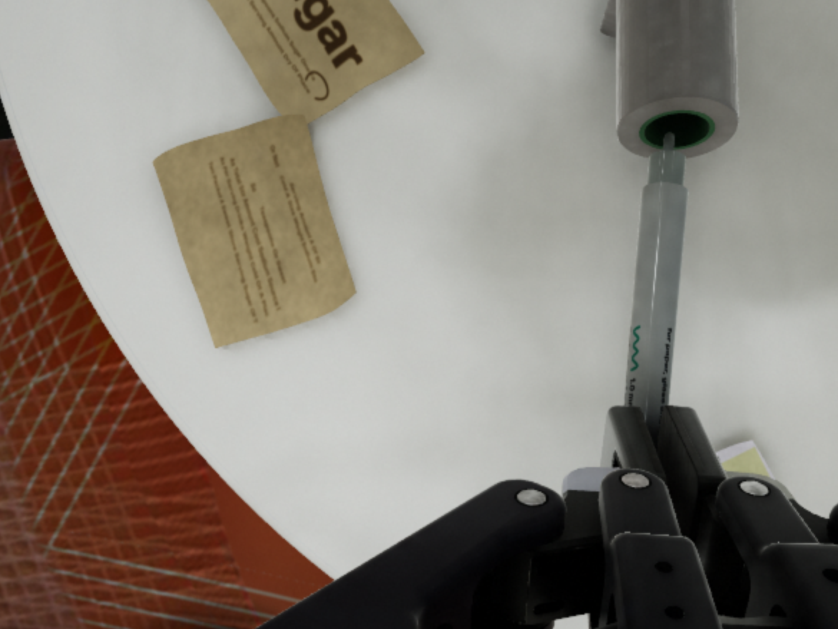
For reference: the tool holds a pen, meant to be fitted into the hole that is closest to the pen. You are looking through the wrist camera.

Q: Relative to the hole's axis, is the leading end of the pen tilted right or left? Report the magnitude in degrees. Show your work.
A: Leading end at x=669, y=132
50 mm back along its center line: x=652, y=326
If it were straight, that would be at x=672, y=323
The difference has a component of 20.0 px left
At about 4.12 px/mm, that's 20.0 / 4.12 = 4.9 mm
Its rear end leans asin(4.9 / 50) = 6° that way, so its leading end points right
Answer: Right, 6°

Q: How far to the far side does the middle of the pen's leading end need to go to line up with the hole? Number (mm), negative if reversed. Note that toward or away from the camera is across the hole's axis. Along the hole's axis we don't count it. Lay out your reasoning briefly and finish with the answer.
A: Leading end at x=669, y=132, hole at x=676, y=131
Gap along the axis ≈ 2.1 mm
Pushed straight in, it lands at x=669, y=125
Its miss has a component of 6.6 px to the near side
Scale that way ≈ 2.06 px/mm
Offset = 6.6 / 2.06 = 3.2 mm
Answer: 3.2

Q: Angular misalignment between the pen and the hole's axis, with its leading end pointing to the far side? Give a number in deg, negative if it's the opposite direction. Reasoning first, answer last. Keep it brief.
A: Leading end at x=669, y=132
50 mm back along its center line: x=652, y=326
If it were straight, that would be at x=672, y=323
The difference has a component of 3.4 px to the far side
At about 1.05 px/mm, that's 3.4 / 1.05 = 3.2 mm
Its rear end leans asin(3.2 / 50) = 4° that way, so its leading end points to the near side
Answer: -4
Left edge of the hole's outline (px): x=644, y=133
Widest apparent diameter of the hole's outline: 66 px
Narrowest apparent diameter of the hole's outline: 33 px
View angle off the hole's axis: 61°
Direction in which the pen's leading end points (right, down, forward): [0.10, -0.99, 0.07]
